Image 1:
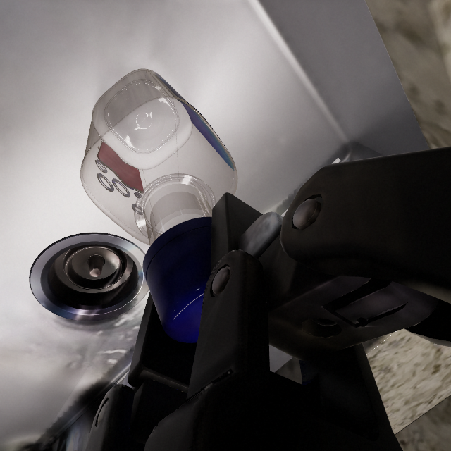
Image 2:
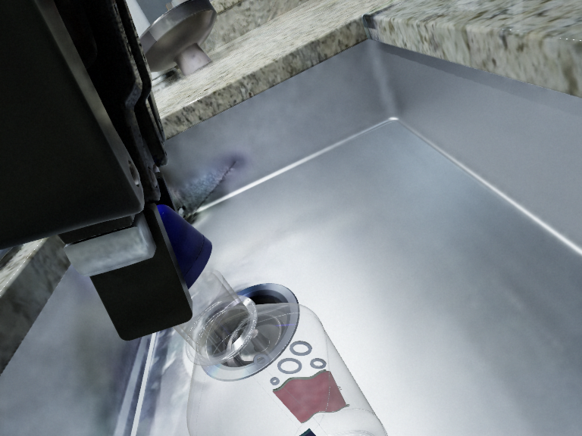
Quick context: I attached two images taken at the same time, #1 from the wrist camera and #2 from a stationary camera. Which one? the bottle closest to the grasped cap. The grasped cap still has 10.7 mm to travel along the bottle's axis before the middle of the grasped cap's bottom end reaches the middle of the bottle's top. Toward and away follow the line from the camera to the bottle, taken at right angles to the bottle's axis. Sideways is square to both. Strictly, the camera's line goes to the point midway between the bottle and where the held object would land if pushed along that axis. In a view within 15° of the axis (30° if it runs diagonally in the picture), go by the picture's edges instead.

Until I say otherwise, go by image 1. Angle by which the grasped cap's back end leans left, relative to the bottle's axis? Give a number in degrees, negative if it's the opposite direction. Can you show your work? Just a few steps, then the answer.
Leading end at [192, 254]
10 mm back along its center line: [204, 279]
If it were straight, that would be at [200, 275]
The difference has a component of 2.9 px right
At about 3.52 px/mm, that's 2.9 / 3.52 = 0.8 mm
Its back end leans asin(0.8 / 10) = 5° that way, so its leading end points left
Answer: -5

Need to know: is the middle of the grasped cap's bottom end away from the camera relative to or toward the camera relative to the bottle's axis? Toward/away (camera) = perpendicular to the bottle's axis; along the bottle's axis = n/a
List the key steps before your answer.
Image 1: leading end at [192, 254], bottle at [187, 241]
Image 2: leading end at [180, 274], bottle at [192, 294]
Let g be the gap along the axis, d the offset away from image 1's camera, and s the offset to the right in image 1
s ≈ 0.1 mm
In image 1 it looks 4.4 mm out along the axis: 0.59 g + 0.81 d = 4.4
In image 2 it looks 7.9 mm out along the axis: 0.85 g + 0.46 d - 0.26 s = 7.9
Solving: g = 10.5 mm, d = -2.2 mm
Answer: Toward

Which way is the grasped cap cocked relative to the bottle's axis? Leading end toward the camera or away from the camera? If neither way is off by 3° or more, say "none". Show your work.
Leading end at [192, 254]
10 mm back along its center line: [204, 279]
If it were straight, that would be at [200, 275]
The difference has a component of 6.0 px away from the camera
At about 2.57 px/mm, that's 6.0 / 2.57 = 2.3 mm
Its back end leans asin(2.3 / 10) = 13° that way, so its leading end points toward the camera
Answer: Toward
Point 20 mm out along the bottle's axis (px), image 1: [201, 279]
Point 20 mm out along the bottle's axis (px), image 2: [160, 256]
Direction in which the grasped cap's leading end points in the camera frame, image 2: [0.62, 0.65, 0.43]
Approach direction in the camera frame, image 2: [0.41, 0.75, 0.52]
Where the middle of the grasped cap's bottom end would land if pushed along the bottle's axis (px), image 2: [196, 294]
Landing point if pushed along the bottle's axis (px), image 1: [186, 236]

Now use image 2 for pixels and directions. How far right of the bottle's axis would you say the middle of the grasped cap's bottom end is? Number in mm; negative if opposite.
1.0

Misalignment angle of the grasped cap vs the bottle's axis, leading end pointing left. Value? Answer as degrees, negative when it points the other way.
-11

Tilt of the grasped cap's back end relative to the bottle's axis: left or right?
Left
